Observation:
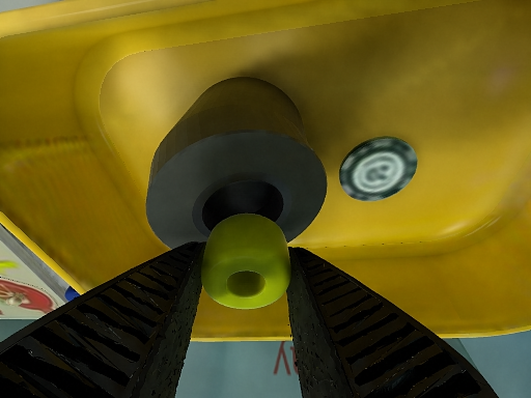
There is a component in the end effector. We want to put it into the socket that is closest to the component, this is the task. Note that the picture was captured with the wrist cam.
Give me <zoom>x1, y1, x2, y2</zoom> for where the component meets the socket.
<zoom>160, 90, 370, 300</zoom>
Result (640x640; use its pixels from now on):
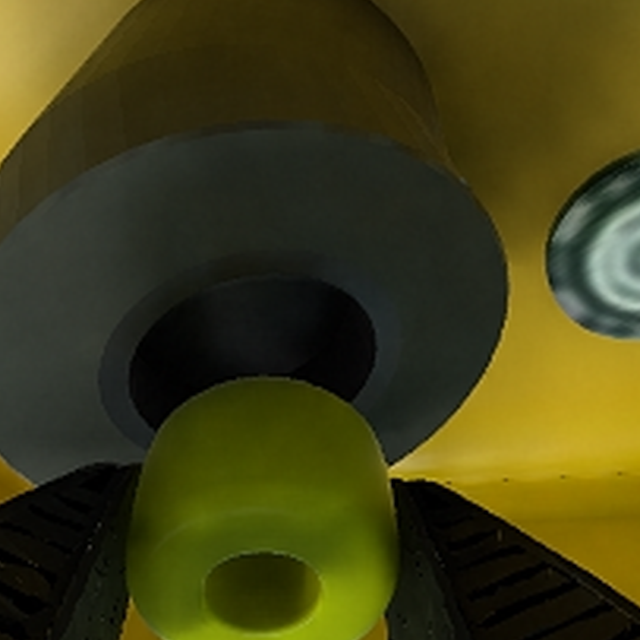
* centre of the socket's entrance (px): [257, 372]
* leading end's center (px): [267, 460]
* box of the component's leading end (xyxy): [155, 369, 378, 537]
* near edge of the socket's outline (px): [234, 278]
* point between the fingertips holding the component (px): [265, 491]
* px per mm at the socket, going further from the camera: 5.6
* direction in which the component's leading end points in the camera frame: [-0.04, -0.54, 0.84]
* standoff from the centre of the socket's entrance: 8.2 mm
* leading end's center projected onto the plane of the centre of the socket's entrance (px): [254, 408]

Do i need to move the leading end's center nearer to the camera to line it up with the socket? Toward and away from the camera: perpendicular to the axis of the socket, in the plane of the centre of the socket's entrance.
yes

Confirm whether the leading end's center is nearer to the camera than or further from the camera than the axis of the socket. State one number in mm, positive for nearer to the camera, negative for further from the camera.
-6.5

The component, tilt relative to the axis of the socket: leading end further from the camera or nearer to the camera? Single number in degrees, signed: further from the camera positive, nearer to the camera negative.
13

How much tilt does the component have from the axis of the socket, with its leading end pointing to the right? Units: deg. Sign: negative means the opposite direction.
10

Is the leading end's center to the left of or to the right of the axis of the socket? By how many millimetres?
left, 1.4 mm

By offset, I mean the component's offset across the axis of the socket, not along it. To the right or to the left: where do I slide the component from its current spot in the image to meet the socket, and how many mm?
To the right, 1.4 mm
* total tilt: 17°
